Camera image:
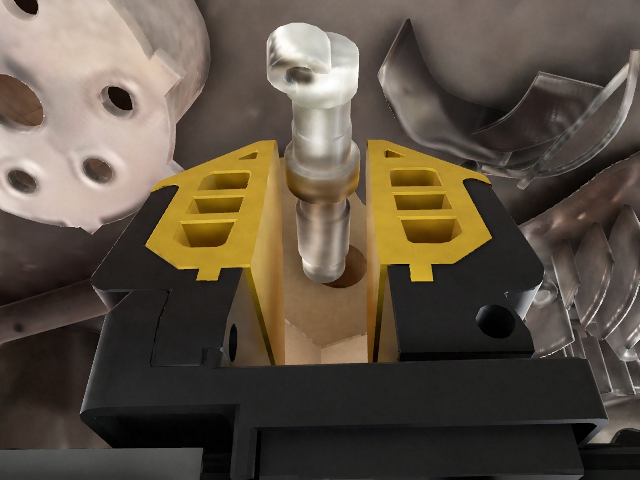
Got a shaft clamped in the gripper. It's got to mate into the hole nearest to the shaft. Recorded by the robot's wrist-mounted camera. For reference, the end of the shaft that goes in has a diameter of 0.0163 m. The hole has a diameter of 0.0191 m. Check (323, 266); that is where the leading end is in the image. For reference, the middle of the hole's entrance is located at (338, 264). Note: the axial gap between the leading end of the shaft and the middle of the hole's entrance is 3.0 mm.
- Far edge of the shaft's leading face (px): (324, 250)
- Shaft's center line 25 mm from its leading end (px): (323, 216)
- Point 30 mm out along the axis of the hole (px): (339, 205)
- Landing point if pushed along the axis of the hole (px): (324, 272)
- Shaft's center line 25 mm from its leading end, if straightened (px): (322, 217)
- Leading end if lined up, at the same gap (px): (338, 259)
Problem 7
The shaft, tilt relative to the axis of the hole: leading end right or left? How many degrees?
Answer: 0 deg
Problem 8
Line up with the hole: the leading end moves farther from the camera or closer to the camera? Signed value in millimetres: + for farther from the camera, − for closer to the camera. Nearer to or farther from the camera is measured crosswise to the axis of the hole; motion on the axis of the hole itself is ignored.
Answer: 3.1
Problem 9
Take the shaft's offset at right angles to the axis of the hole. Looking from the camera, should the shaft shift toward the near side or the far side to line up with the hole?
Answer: Far side
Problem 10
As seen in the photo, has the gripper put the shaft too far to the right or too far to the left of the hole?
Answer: It has put it too far to the left.
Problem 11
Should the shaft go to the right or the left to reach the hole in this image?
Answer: The right
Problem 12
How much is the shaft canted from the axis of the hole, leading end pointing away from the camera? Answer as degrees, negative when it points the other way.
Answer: 0
